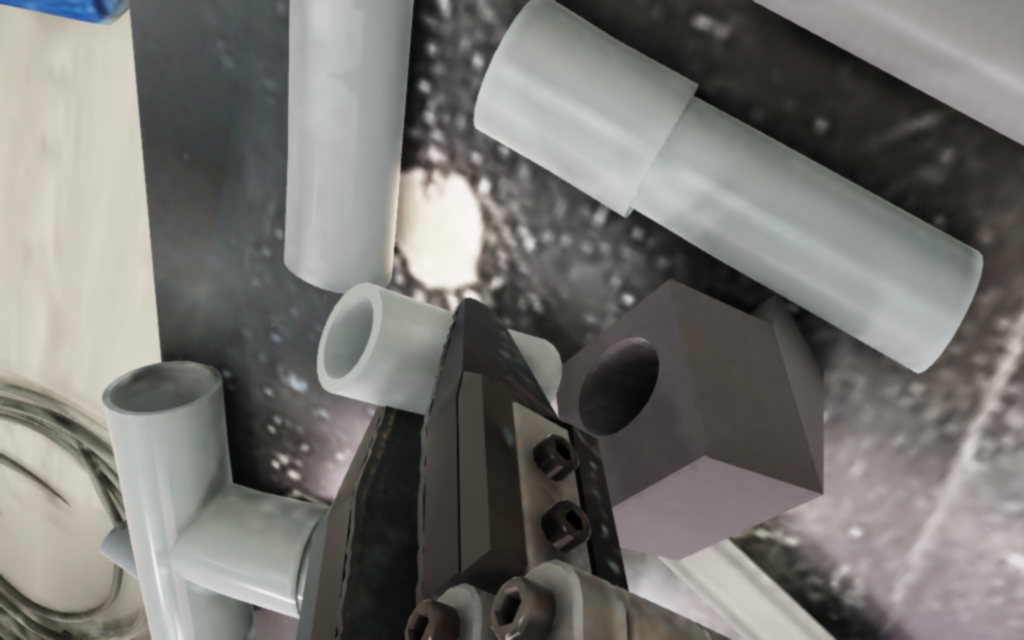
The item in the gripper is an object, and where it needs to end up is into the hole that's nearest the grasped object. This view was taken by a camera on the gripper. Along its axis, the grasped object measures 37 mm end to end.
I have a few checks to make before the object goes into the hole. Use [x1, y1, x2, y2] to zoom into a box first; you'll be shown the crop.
[310, 80, 870, 640]
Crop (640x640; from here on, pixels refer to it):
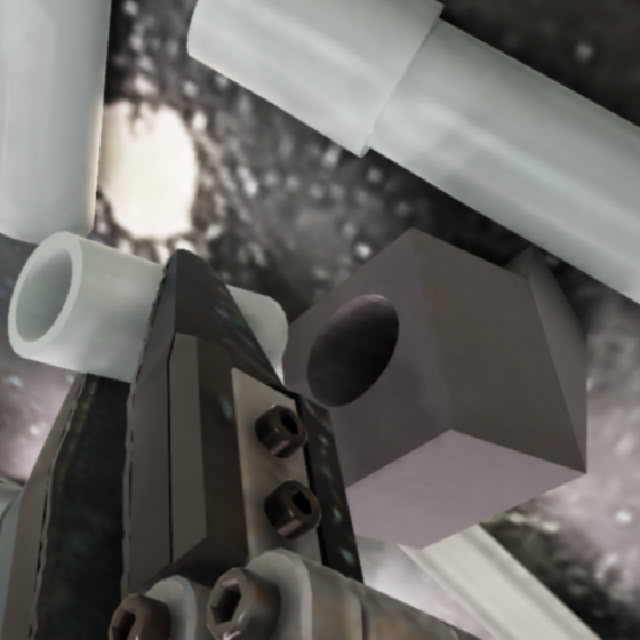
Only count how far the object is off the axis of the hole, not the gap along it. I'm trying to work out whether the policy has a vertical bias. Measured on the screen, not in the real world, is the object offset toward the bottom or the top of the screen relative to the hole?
Bottom
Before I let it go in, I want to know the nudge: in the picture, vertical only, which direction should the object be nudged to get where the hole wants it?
Up
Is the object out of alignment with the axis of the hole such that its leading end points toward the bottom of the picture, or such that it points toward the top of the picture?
Up
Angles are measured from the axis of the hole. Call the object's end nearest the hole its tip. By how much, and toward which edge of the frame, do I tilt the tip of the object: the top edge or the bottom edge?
2° toward the bottom edge
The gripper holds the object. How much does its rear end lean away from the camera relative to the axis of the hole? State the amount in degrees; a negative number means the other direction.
-12
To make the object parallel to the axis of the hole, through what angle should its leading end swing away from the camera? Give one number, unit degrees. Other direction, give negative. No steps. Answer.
-12
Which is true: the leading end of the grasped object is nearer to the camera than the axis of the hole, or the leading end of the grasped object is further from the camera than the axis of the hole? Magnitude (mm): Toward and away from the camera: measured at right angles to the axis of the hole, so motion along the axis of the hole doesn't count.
Further, 2.4 mm
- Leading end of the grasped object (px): [239, 347]
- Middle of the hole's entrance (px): [350, 349]
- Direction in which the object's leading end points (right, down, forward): [0.72, 0.26, 0.64]
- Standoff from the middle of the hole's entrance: 19.3 mm
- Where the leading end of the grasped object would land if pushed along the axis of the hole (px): [332, 378]
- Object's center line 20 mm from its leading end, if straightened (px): [130, 311]
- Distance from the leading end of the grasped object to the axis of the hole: 6.1 mm
